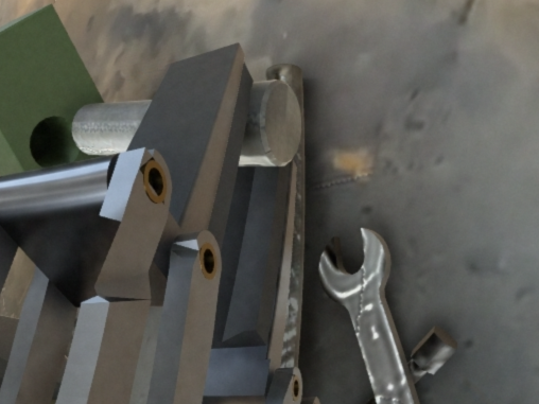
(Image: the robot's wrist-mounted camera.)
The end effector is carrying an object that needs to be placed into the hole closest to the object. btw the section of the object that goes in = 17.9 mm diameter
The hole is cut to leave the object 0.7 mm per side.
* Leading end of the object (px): (90, 129)
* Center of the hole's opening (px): (55, 143)
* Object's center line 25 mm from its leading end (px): (143, 128)
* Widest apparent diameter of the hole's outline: 55 px
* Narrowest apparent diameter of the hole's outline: 50 px
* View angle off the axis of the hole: 23°
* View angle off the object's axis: 42°
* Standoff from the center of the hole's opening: 4 mm
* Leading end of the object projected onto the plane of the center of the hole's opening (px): (85, 128)
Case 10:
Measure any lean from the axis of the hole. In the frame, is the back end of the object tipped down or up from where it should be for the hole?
up
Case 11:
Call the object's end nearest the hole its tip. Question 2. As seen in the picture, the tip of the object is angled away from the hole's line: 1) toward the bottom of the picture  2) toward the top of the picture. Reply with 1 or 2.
1
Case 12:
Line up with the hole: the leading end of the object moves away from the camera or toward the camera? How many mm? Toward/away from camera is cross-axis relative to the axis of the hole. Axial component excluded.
11 mm toward
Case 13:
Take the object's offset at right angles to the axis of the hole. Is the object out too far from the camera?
Yes
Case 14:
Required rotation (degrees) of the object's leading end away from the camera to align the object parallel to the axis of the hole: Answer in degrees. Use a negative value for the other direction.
16
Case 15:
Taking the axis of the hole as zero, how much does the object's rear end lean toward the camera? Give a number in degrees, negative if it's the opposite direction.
-16
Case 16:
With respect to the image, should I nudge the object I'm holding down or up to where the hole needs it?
down
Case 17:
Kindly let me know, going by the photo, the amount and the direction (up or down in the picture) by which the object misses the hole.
Up, 7 mm
